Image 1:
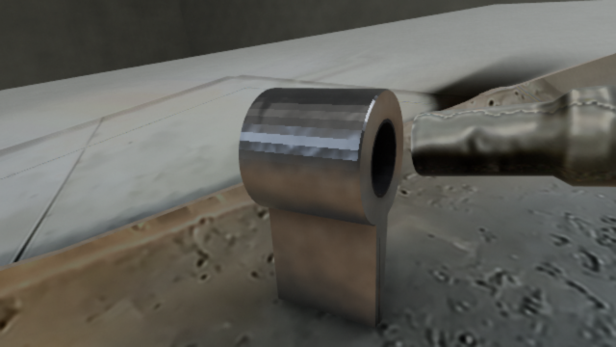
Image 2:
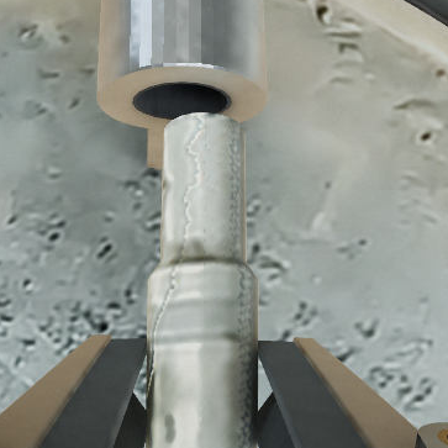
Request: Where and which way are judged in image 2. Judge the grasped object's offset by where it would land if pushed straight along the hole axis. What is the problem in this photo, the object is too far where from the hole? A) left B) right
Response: B
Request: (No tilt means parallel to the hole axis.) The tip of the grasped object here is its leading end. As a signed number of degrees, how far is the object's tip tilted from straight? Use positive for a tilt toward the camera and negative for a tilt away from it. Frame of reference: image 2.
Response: -7°
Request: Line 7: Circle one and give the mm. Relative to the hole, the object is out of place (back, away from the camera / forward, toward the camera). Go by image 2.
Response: Forward, toward the camera, 3 mm
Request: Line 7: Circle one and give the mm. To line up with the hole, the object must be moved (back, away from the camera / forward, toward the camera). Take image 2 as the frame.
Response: Back, away from the camera, 3 mm
